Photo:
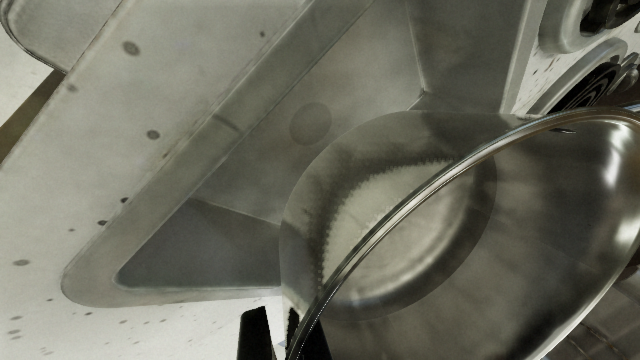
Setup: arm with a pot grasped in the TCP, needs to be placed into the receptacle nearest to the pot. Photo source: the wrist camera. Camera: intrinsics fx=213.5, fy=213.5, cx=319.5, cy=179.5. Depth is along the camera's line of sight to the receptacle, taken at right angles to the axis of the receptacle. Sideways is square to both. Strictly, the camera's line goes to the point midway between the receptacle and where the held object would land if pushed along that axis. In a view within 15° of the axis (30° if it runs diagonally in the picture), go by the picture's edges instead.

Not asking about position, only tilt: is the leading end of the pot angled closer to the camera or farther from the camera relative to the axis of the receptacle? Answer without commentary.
farther

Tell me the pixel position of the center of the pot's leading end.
(382, 218)

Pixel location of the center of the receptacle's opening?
(365, 180)

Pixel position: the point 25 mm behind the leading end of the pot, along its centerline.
(412, 248)

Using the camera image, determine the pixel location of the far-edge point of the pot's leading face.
(422, 257)

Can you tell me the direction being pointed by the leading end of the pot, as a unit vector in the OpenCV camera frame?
[-0.28, -0.39, 0.88]

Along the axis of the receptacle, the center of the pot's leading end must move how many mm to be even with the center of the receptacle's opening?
26.2 mm

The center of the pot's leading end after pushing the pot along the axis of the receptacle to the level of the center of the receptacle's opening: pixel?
(355, 188)

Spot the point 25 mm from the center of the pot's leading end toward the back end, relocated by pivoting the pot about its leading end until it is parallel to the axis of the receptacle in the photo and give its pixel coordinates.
(416, 256)

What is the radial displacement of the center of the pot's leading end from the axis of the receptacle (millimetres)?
7.7
